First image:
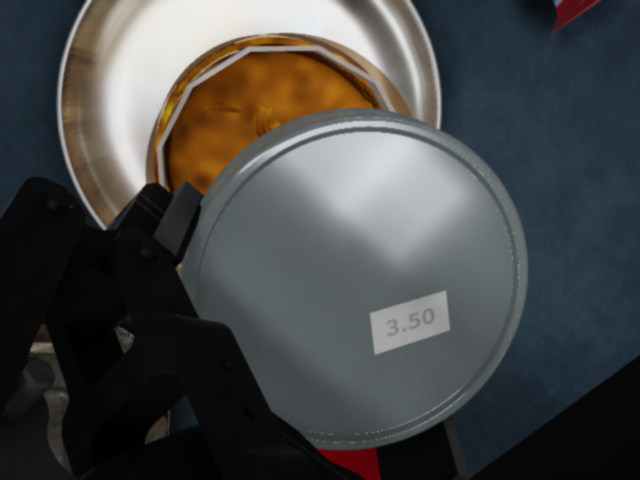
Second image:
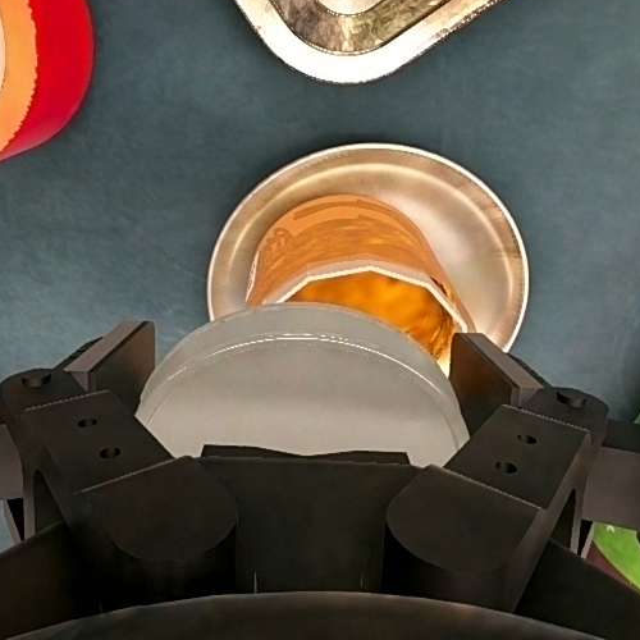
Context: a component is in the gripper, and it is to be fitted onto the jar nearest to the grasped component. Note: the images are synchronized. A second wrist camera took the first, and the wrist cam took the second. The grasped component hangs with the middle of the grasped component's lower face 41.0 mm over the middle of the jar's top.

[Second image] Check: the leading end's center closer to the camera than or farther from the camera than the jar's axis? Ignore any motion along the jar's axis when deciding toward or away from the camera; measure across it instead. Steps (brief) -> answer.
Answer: The second image: leading end at (298, 442), jar at (358, 369)
The first image: leading end at (351, 276), jar at (287, 177)
Let g be the gap along the axis, d the offset away from the second image's camera, and s the offset to the right in the second image
s ≈ -19.3 mm
In the second image it looks 16.3 mm out along the axis: 0.6 g + 0.8 d + 0.07 s = 16.3
In the first image it looks -1.3 mm across the axis (right is positive): 0.94 d - 0.35 s = -1.3
Solving: g = 40.8 mm, d = -8.6 mm
=> Closer
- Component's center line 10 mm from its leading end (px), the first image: (360, 289)
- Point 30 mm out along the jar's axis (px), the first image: (303, 199)
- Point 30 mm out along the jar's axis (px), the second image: (368, 433)
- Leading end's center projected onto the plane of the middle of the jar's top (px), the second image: (299, 351)
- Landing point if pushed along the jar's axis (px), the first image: (322, 234)
